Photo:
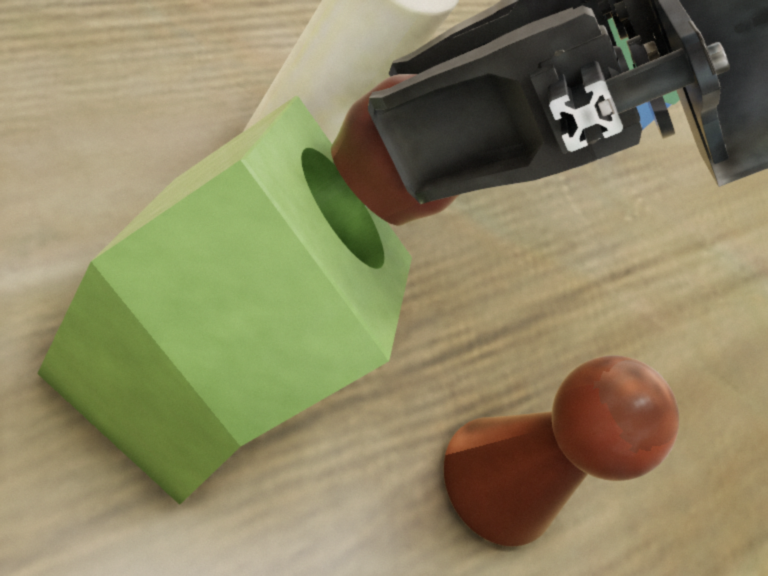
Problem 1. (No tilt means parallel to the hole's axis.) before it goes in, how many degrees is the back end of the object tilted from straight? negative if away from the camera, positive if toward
+4°
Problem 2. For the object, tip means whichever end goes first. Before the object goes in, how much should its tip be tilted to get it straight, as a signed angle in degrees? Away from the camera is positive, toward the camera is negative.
-4°
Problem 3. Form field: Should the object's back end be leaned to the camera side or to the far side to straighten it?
The back end should be leaned 4° to the far side.
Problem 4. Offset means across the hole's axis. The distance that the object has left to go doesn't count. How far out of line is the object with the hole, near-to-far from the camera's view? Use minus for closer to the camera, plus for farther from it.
+4 mm
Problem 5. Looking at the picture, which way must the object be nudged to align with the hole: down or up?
Down
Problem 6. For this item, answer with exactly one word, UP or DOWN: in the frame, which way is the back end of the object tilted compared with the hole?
UP
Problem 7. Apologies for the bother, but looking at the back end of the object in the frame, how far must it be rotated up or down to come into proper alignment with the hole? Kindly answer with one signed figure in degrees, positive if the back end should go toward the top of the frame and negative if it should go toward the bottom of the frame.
-8°
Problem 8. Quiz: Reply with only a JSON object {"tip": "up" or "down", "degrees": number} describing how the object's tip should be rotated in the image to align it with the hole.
{"tip": "up", "degrees": 8}
